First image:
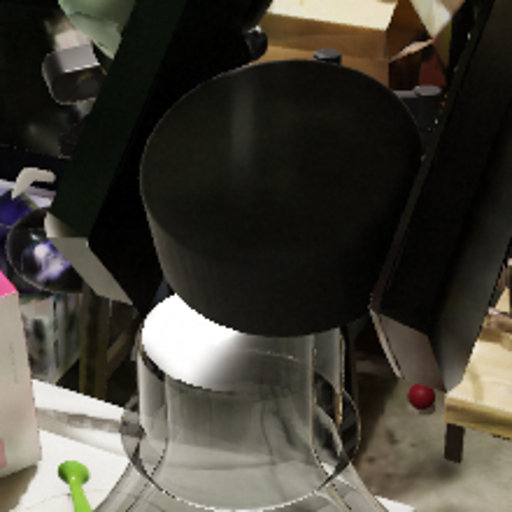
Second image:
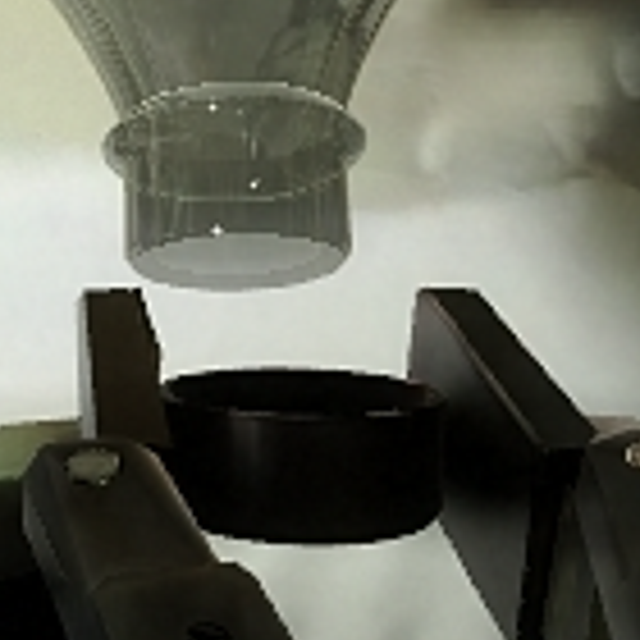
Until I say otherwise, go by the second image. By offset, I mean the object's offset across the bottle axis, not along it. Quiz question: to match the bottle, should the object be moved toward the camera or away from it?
Away from it

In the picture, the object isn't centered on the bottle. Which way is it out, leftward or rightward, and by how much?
Rightward, 6 mm

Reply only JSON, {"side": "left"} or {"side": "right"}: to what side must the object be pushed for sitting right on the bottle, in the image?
{"side": "left"}

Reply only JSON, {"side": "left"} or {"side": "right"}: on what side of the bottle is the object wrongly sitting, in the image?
{"side": "right"}

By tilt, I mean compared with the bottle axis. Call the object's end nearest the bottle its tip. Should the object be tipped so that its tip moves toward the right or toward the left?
Its tip should move toward the left.

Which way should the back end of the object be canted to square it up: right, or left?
It should be canted right.

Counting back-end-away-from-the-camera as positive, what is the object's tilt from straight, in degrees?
21 degrees

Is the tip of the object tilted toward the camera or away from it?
toward

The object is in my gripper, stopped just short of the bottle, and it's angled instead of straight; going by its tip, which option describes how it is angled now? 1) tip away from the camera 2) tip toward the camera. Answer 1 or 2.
2
